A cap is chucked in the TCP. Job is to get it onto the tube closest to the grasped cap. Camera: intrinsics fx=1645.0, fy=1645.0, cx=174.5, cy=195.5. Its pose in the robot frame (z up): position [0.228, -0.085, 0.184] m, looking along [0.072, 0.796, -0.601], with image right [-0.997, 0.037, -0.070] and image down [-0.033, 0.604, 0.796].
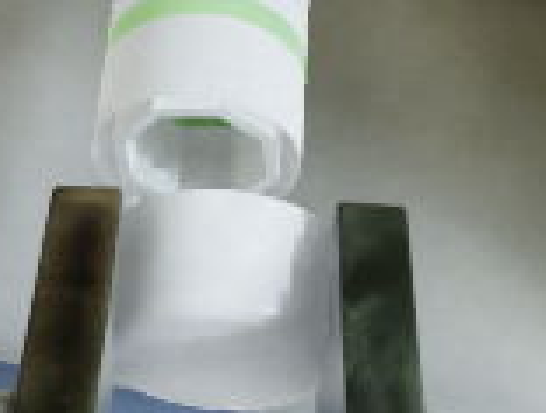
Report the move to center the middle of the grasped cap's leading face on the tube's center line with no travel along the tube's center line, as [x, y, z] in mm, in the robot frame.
[4.0, 4.3, 0.0]
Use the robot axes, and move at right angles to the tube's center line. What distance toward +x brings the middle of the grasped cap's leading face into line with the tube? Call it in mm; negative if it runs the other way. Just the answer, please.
4.0
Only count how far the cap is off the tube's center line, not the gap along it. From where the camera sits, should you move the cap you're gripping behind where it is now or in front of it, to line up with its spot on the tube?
Behind
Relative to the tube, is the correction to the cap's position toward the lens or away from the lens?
Away from the lens
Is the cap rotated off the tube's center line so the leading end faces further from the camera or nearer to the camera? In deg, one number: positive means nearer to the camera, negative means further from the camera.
5
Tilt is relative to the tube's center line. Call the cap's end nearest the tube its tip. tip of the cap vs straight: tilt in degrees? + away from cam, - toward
-5°
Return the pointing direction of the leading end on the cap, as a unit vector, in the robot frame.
[-0.02, -0.09, -1.00]
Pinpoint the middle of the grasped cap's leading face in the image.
(224, 247)
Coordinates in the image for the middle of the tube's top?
(196, 160)
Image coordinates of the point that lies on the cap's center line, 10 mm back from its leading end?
(217, 331)
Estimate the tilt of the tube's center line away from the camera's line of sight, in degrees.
52
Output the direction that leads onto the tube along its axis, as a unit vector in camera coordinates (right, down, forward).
[0.07, -0.80, 0.60]
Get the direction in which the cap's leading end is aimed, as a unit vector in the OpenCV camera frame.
[0.08, -0.85, 0.52]
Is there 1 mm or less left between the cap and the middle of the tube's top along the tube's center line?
no
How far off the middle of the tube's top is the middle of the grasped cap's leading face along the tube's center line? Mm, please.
15.0 mm
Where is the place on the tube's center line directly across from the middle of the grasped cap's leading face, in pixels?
(187, 269)
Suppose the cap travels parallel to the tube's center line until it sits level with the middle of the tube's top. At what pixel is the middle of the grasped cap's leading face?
(231, 137)
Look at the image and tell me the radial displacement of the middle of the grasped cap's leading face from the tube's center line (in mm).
5.9
